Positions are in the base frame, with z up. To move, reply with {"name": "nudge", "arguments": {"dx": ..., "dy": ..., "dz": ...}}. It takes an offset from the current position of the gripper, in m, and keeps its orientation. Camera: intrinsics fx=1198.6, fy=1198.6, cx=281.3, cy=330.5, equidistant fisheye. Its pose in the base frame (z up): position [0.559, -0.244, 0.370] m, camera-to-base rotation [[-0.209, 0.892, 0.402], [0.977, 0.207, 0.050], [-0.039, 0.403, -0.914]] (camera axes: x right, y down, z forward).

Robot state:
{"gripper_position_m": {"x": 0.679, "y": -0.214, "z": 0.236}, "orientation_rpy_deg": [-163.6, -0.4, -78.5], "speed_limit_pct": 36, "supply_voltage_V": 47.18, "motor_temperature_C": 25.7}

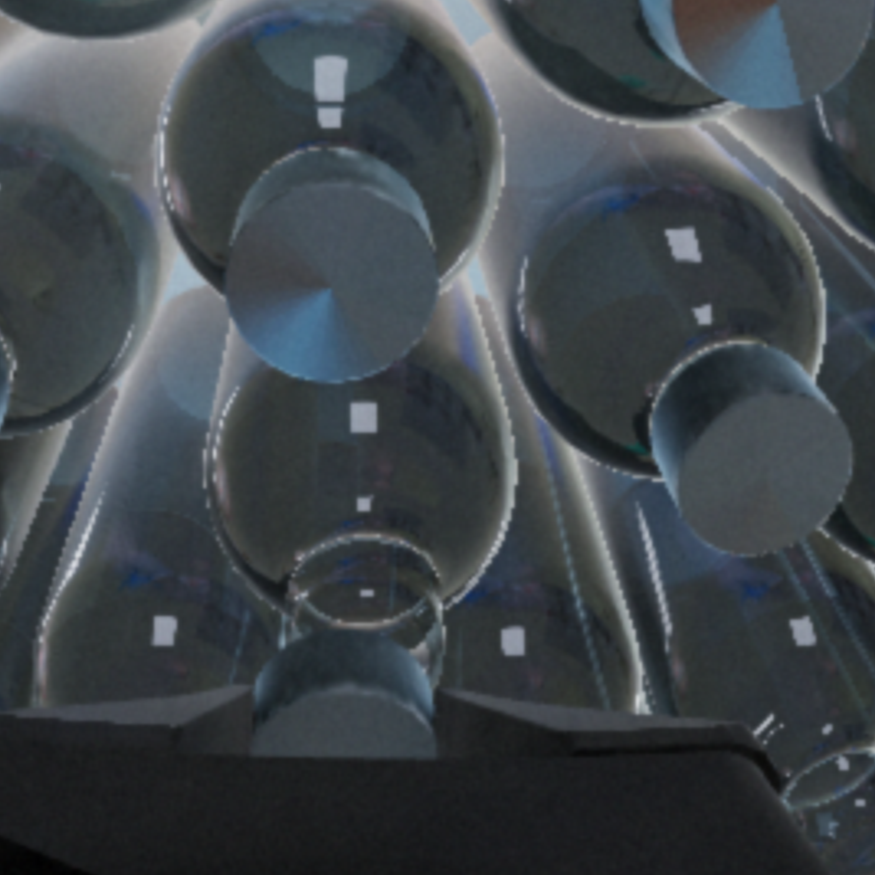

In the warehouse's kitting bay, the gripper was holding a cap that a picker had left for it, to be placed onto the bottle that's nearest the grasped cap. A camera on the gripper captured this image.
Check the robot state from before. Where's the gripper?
{"x": 0.679, "y": -0.214, "z": 0.236}

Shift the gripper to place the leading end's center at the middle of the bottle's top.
{"name": "nudge", "arguments": {"dx": -0.005, "dy": 0.003, "dz": -0.005}}
